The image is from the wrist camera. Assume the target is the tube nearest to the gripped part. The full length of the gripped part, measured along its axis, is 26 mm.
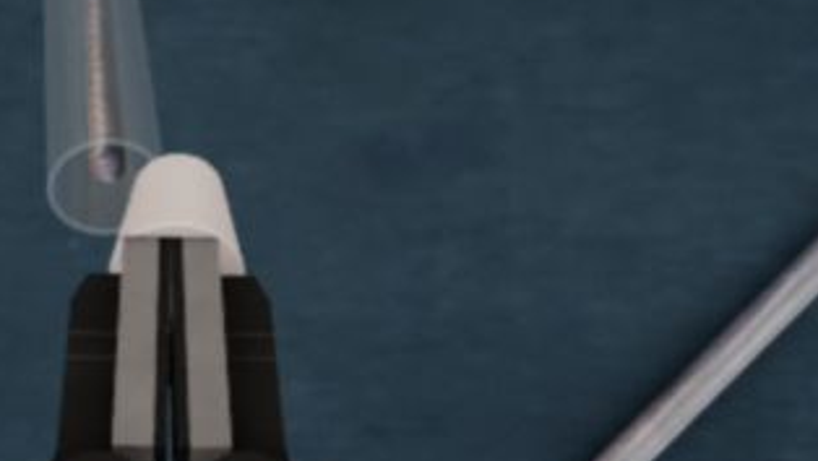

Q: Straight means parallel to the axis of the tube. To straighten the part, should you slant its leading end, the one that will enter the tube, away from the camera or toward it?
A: toward

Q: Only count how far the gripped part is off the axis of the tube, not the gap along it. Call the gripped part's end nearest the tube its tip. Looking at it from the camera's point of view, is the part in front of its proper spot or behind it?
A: front

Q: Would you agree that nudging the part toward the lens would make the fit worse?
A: Yes

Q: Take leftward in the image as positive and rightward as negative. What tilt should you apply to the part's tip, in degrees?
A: 6.1°

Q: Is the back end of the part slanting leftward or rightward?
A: It slants leftward.
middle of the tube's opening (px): (107, 190)
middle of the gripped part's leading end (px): (178, 190)
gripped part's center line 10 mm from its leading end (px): (177, 223)
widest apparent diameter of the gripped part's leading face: 90 px
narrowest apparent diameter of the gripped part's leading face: 76 px
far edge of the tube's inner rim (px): (114, 230)
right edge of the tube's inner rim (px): (160, 183)
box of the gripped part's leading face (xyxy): [133, 151, 223, 227]
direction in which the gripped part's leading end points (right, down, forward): [0.01, -0.61, 0.79]
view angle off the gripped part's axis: 32.1 degrees
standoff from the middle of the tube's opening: 0.54 cm
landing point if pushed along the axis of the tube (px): (175, 171)
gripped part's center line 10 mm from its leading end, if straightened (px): (184, 227)
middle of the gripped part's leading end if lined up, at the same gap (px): (109, 209)
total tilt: 8.6 degrees
